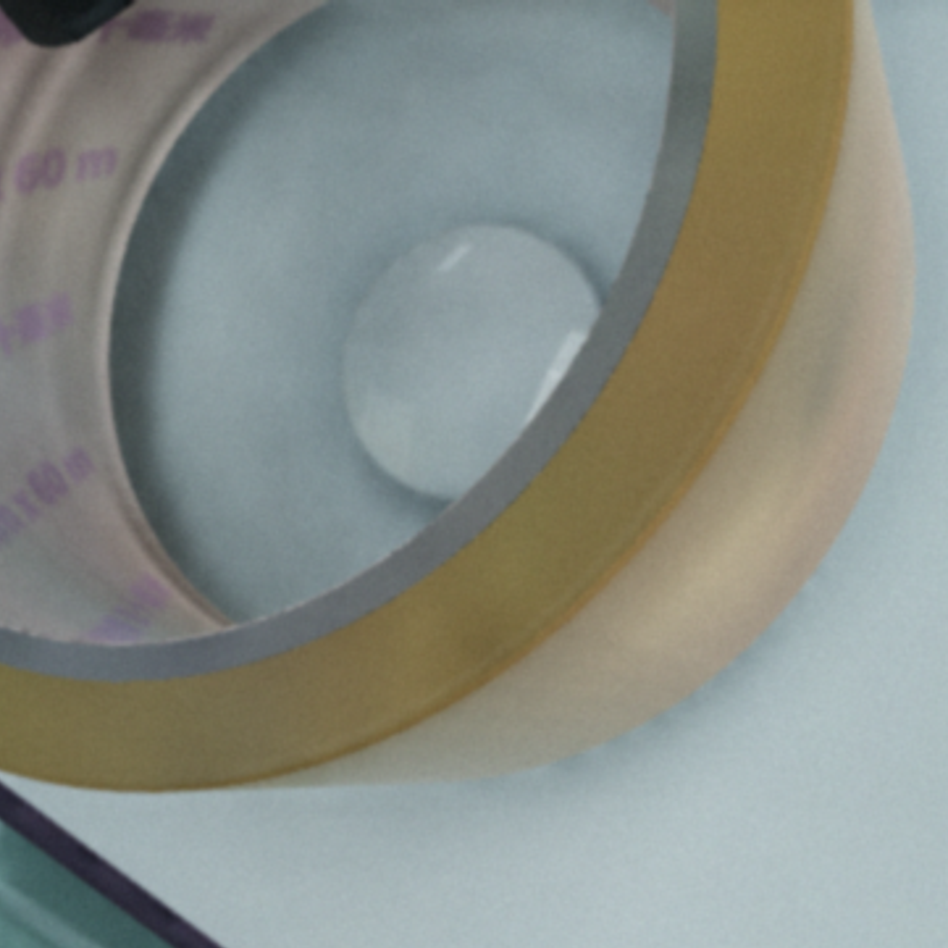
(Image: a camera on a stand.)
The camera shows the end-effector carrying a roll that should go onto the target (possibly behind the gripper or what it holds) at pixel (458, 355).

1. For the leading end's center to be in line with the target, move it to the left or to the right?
Right
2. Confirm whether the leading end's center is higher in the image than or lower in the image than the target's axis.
Higher
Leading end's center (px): (419, 318)
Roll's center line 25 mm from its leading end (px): (319, 245)
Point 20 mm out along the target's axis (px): (385, 306)
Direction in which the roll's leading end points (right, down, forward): [0.42, 0.08, 0.90]
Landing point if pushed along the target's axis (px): (429, 324)
